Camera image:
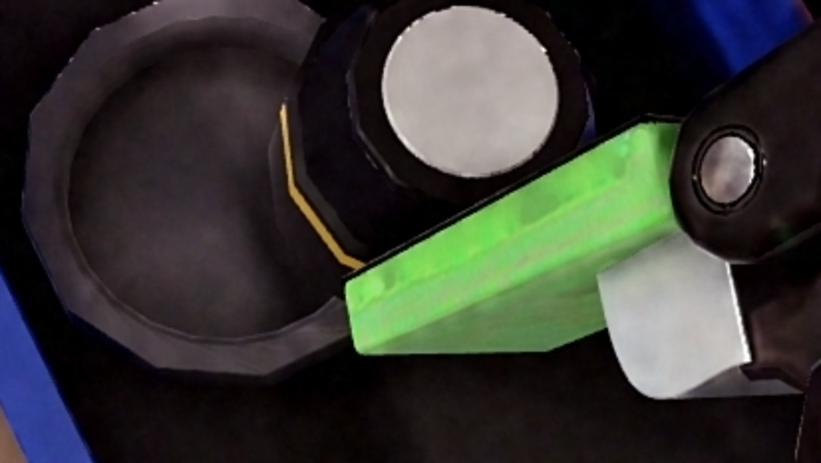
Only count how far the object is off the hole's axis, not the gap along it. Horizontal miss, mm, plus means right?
18.1 mm
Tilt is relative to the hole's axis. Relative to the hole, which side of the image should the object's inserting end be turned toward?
Right
